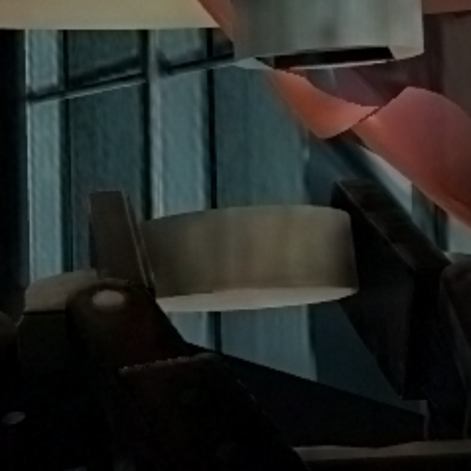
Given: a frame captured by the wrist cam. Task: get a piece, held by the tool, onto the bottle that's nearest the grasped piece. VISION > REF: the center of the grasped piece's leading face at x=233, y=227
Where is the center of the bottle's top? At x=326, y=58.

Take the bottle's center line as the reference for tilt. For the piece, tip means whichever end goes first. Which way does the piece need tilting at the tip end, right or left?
Right

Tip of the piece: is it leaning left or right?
Left.

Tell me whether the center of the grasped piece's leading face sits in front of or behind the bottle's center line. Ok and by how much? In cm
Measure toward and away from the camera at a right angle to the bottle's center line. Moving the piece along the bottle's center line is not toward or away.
Hard to tell from this view: probably between 0.60 cm in front and 0.60 cm behind. I'd look again from closer, or from another side.

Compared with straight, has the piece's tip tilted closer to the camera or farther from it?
Farther from the camera.

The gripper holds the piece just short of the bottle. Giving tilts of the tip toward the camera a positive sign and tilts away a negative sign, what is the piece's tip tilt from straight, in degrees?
-12°

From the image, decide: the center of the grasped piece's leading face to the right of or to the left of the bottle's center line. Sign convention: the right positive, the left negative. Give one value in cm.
-1.70

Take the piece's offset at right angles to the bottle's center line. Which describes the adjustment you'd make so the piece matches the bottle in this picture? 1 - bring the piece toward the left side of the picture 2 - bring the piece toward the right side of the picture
2
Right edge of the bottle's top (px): x=424, y=52
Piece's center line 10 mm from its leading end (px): x=239, y=284
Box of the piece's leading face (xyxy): [121, 205, 350, 245]
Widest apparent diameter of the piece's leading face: 229 px
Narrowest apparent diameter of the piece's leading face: 36 px
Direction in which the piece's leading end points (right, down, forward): [-0.05, -0.96, 0.27]
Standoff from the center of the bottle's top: 2.85 cm
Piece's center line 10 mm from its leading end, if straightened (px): x=236, y=284
